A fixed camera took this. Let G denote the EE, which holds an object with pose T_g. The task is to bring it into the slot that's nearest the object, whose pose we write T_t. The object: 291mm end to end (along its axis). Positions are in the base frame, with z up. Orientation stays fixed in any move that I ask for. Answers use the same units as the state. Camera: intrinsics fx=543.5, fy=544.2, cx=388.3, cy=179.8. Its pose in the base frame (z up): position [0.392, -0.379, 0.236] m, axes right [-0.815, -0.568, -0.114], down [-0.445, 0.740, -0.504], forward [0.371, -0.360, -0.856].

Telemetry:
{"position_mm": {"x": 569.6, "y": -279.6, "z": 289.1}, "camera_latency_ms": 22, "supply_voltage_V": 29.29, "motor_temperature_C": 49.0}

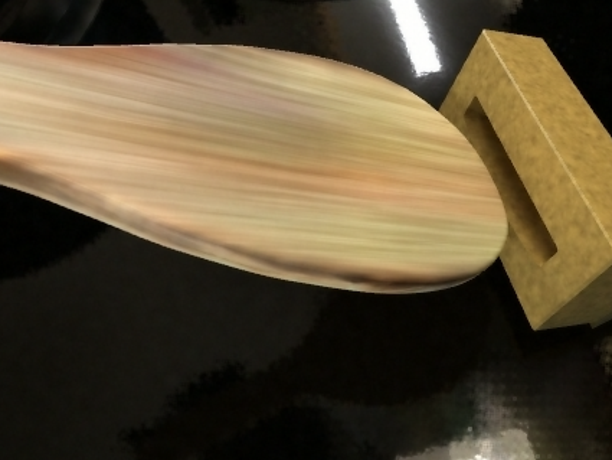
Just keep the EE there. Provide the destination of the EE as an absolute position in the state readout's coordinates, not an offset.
{"x": 569.6, "y": -279.6, "z": 289.1}
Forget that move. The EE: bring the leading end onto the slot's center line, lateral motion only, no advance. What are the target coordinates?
{"x": 574.1, "y": -281.9, "z": 286.9}
